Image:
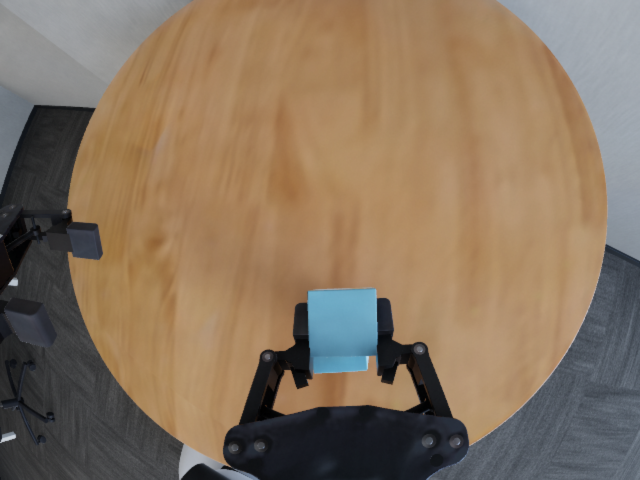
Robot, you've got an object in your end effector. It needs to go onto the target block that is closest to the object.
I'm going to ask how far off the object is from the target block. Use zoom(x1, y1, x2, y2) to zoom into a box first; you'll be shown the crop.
zoom(260, 220, 460, 420)
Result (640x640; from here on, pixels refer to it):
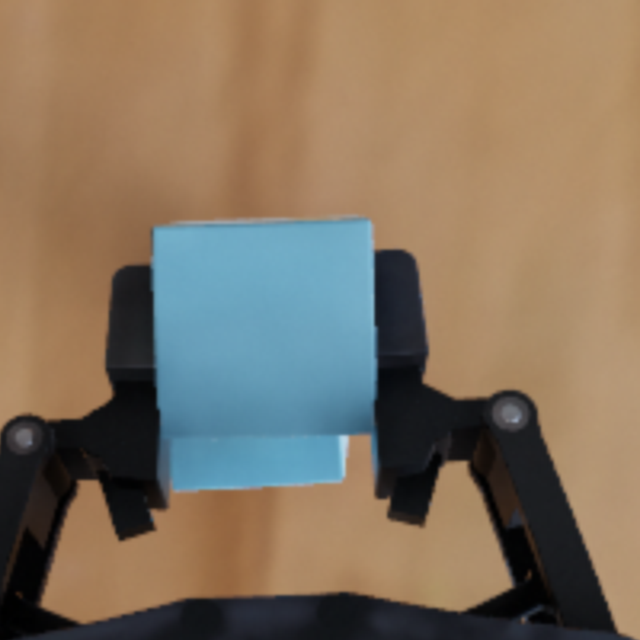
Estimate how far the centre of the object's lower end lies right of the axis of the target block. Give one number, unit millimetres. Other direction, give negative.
+4
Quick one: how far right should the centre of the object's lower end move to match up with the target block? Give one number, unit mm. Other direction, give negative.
-4
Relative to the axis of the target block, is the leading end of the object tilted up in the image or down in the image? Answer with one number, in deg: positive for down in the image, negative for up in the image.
0
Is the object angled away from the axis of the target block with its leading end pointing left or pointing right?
left
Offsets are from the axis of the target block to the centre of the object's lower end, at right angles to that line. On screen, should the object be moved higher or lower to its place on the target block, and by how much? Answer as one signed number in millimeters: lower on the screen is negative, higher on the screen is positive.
-17 mm
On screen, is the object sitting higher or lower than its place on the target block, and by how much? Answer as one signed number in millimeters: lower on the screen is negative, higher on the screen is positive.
+17 mm
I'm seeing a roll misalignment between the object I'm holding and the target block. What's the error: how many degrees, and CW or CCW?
4° CW
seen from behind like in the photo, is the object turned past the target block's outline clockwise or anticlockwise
clockwise
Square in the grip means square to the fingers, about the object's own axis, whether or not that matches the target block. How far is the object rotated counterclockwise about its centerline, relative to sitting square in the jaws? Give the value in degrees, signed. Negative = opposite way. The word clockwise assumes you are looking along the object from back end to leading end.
-1
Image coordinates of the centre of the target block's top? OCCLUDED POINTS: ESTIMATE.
[249, 404]
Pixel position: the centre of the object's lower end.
[269, 308]
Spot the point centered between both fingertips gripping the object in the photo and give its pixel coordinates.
[265, 316]
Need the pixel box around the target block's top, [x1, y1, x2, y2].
[154, 310, 345, 492]
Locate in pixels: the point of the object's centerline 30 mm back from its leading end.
[264, 332]
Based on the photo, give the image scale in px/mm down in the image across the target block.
5.6
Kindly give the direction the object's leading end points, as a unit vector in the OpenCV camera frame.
[0.10, 0.14, 0.99]
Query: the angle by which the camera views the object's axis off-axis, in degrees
6 degrees
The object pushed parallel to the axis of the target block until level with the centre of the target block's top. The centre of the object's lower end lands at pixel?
[271, 306]
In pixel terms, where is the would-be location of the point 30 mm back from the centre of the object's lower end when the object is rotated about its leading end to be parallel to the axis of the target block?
[249, 331]
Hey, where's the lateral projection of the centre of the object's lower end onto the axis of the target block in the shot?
[246, 409]
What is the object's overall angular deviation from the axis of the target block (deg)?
4 degrees
